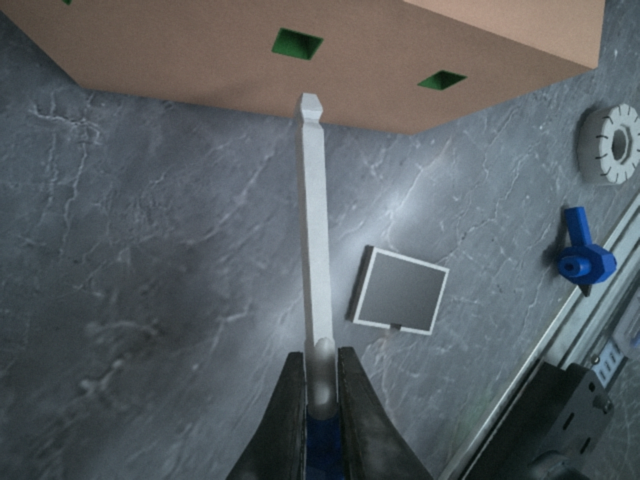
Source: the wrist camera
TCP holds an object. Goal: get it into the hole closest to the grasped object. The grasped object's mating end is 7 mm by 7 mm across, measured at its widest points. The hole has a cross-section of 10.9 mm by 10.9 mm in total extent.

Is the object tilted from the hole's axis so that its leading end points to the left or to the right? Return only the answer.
Left
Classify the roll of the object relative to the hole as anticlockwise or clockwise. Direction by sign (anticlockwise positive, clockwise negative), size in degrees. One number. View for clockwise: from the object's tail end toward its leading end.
-1
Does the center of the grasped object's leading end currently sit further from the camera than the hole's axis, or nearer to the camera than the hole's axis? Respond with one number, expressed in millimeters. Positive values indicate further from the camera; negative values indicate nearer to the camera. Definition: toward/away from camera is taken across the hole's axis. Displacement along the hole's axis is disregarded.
5
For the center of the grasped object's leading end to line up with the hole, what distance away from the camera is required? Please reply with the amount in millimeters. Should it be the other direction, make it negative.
-5
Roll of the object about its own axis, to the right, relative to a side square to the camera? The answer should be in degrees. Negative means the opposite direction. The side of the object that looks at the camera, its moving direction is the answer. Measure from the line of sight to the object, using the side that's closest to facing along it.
21
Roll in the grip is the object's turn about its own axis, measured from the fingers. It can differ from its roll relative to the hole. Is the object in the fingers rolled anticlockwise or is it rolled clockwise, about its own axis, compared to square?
Clockwise
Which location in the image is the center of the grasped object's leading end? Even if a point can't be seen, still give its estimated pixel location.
(306, 95)
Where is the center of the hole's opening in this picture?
(296, 45)
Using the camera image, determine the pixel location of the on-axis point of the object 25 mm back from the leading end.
(311, 180)
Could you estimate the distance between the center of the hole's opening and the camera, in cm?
9.5 cm
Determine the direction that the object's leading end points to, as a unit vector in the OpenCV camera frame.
[-0.05, -0.99, -0.10]
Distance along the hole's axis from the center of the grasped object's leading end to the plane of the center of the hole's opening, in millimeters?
12 mm
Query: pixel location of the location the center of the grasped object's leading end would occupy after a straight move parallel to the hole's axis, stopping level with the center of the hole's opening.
(307, 55)
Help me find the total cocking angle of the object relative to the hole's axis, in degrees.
4
